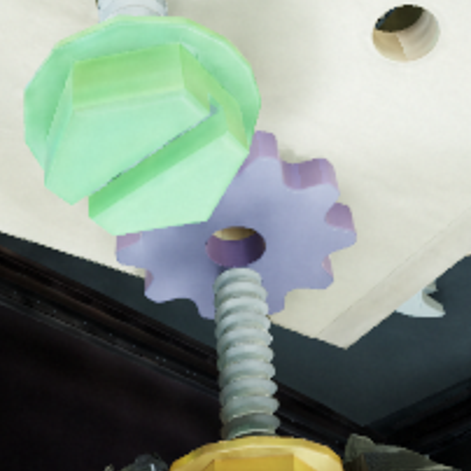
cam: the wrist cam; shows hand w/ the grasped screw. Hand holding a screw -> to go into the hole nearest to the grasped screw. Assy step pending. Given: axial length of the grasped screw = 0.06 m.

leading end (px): [237, 281]
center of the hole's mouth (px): [235, 247]
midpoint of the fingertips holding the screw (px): [251, 457]
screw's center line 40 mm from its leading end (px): [250, 442]
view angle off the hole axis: 47°
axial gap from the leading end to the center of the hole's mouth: 6.2 mm
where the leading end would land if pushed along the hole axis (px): [235, 260]
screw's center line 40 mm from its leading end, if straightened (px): [248, 440]
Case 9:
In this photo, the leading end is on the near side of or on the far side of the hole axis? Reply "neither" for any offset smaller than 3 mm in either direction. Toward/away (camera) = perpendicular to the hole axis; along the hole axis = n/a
far side
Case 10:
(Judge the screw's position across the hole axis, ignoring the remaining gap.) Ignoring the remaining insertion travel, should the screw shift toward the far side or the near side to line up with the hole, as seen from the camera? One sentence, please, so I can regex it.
It should shift toward the near side.
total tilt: 1°
